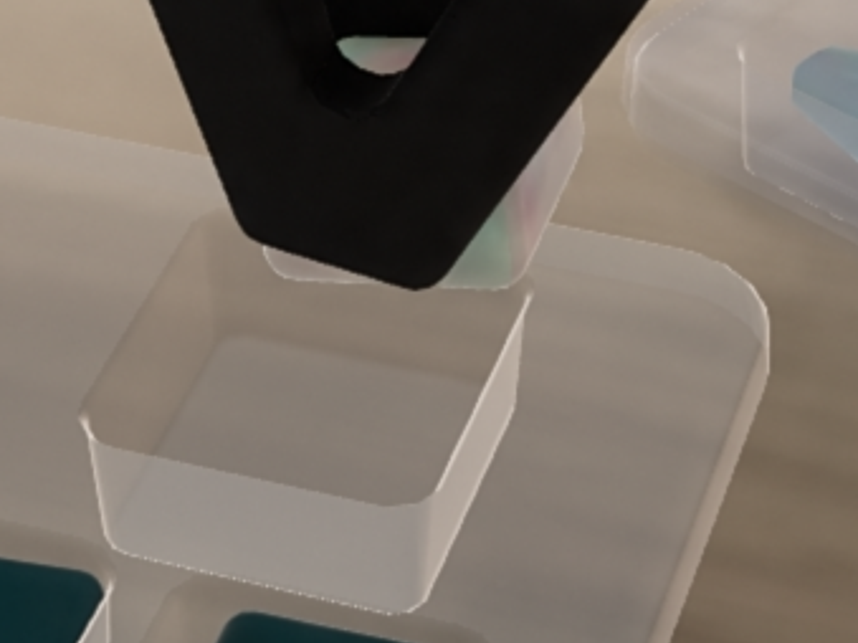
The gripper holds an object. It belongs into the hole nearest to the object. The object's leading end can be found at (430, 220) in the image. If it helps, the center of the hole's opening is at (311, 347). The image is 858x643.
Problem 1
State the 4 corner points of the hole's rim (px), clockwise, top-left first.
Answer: (210, 200), (542, 267), (423, 513), (67, 433)
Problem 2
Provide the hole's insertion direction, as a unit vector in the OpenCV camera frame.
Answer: [0.03, 0.80, 0.60]
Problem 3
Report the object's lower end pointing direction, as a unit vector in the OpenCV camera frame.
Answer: [0.14, 0.86, 0.49]
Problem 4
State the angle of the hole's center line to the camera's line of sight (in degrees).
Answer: 50°
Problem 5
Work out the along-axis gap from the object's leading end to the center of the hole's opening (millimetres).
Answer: 14.8 mm
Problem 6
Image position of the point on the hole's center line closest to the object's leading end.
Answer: (306, 189)
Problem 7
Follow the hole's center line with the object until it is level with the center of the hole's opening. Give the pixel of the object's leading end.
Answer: (430, 379)
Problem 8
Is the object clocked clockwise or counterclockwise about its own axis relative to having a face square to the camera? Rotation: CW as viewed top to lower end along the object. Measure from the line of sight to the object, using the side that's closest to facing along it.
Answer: Clockwise
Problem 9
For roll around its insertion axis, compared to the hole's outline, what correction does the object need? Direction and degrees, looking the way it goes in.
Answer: Clockwise 3°
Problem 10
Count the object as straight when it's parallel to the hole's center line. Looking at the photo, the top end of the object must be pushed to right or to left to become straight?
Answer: right
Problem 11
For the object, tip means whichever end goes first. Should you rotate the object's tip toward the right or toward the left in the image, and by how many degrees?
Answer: Toward the left, 6°
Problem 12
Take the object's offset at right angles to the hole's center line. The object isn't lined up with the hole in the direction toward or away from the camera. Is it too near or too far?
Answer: Too near
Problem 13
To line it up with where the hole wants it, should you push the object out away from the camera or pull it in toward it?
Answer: Push out
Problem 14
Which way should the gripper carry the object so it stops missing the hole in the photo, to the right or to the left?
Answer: It should carry it to the left.
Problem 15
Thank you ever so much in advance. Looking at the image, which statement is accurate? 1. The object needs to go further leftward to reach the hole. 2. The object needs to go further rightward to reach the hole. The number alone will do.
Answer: 1
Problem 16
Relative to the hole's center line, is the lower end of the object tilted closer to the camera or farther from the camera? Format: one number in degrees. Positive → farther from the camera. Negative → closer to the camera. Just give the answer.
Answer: -7
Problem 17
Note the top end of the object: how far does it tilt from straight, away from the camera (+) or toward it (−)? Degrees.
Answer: 7°
